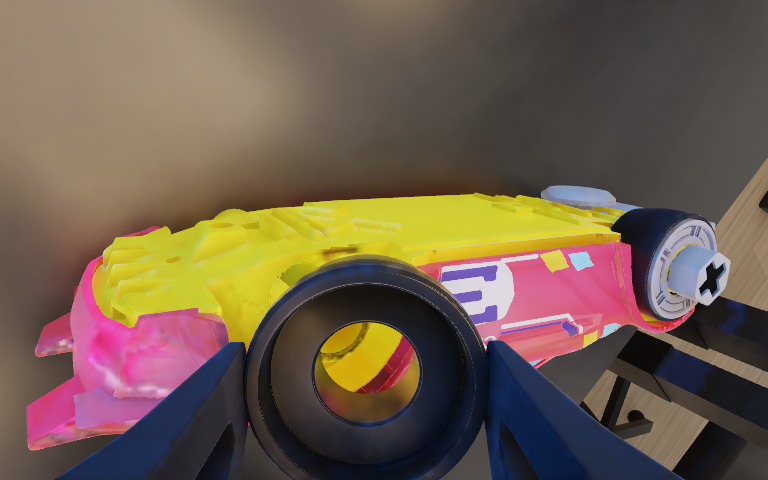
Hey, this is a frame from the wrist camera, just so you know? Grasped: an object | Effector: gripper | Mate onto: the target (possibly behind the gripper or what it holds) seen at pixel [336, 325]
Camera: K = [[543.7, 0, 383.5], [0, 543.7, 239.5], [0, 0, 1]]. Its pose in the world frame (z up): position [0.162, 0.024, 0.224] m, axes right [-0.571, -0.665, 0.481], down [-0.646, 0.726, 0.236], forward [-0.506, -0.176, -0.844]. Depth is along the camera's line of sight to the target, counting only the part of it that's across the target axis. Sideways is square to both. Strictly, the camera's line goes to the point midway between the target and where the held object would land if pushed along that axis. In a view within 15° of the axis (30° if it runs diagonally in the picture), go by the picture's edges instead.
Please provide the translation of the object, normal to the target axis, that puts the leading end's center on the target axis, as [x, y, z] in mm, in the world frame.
[-0.1, 0.8, 0.0]
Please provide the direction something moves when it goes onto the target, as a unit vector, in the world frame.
[0.00, 0.00, -1.00]
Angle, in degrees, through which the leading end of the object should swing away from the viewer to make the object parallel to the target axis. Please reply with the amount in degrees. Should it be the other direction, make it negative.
-24
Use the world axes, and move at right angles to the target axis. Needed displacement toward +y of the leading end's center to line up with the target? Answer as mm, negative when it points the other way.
0.8
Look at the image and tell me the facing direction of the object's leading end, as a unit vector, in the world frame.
[-0.40, -0.25, -0.88]
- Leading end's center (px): [367, 348]
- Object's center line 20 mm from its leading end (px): [367, 383]
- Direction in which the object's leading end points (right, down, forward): [-0.03, -0.13, 0.99]
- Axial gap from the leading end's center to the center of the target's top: 16.0 mm
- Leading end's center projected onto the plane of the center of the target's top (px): [338, 323]
